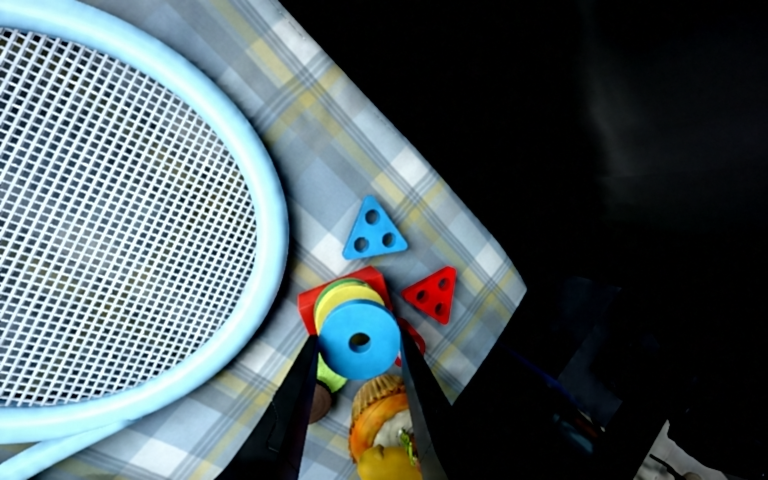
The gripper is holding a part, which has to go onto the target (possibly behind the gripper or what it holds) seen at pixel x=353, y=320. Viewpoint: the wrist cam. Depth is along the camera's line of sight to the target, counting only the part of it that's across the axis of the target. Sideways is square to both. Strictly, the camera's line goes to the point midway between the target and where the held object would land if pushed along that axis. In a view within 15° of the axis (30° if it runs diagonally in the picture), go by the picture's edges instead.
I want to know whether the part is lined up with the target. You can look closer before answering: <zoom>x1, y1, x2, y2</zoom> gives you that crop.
<zoom>300, 260, 440, 400</zoom>
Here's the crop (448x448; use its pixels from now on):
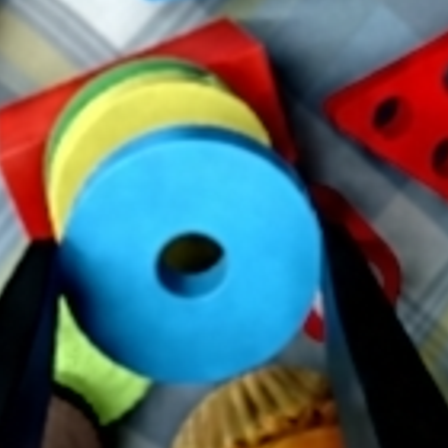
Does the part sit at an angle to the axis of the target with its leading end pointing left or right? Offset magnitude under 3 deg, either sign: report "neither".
right
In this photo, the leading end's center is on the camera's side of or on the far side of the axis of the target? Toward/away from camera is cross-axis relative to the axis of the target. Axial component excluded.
far side
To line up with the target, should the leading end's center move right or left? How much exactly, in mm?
left, 0.1 mm
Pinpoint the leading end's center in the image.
(192, 241)
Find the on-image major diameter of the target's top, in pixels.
237 px
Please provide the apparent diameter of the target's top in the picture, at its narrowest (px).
204 px
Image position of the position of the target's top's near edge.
(123, 94)
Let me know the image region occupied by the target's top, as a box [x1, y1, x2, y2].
[54, 83, 277, 300]
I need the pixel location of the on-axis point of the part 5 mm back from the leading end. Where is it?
(192, 257)
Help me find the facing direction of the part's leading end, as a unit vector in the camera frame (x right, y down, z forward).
[-0.07, -0.16, 0.98]
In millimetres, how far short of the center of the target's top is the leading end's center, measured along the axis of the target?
16.2 mm
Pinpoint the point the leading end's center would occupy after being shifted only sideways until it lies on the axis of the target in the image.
(188, 232)
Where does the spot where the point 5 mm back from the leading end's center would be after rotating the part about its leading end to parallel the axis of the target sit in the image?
(199, 256)
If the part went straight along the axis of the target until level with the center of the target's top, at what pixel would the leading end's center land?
(173, 201)
